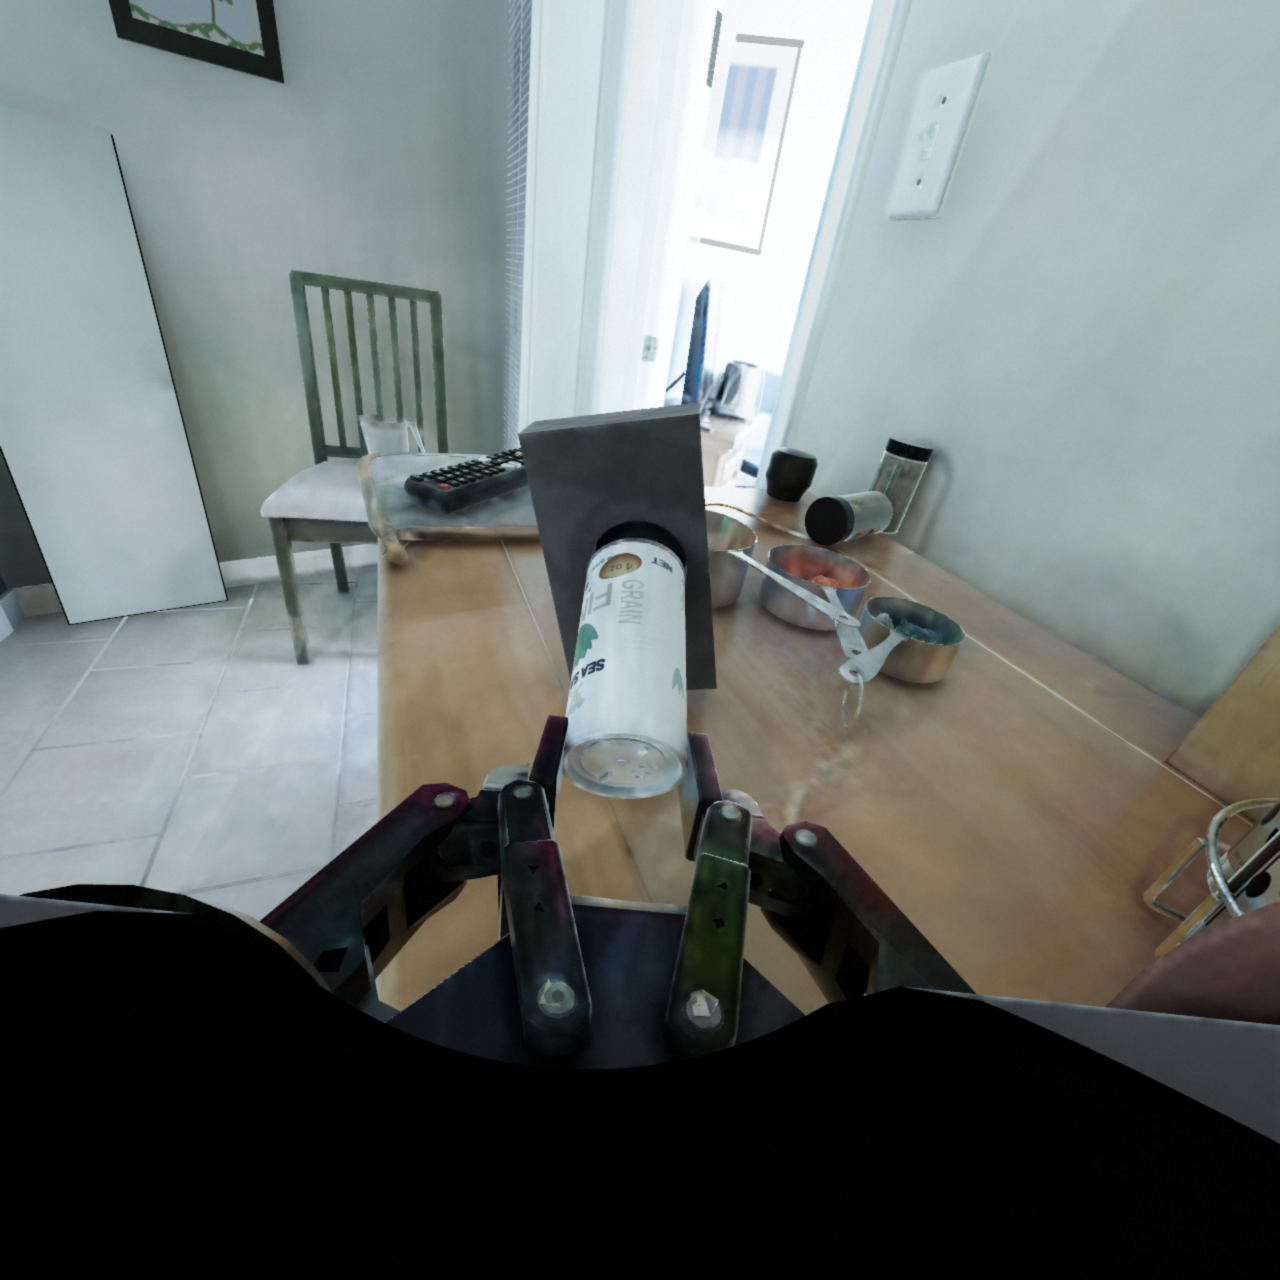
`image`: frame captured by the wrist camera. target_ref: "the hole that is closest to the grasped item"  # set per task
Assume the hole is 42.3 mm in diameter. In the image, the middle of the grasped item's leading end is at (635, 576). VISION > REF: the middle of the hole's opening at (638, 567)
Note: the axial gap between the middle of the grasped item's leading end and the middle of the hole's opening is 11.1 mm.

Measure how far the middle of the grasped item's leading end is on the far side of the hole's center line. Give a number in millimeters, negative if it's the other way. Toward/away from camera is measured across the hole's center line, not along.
-0.6
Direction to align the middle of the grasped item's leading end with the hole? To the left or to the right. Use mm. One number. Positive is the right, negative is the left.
0.3
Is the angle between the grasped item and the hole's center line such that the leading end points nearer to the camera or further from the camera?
nearer
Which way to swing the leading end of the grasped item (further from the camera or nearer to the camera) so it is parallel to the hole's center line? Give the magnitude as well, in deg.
17 degrees further
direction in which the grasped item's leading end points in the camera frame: [0.04, -0.74, 0.67]
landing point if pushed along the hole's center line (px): (638, 566)
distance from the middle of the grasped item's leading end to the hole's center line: 0.6 mm
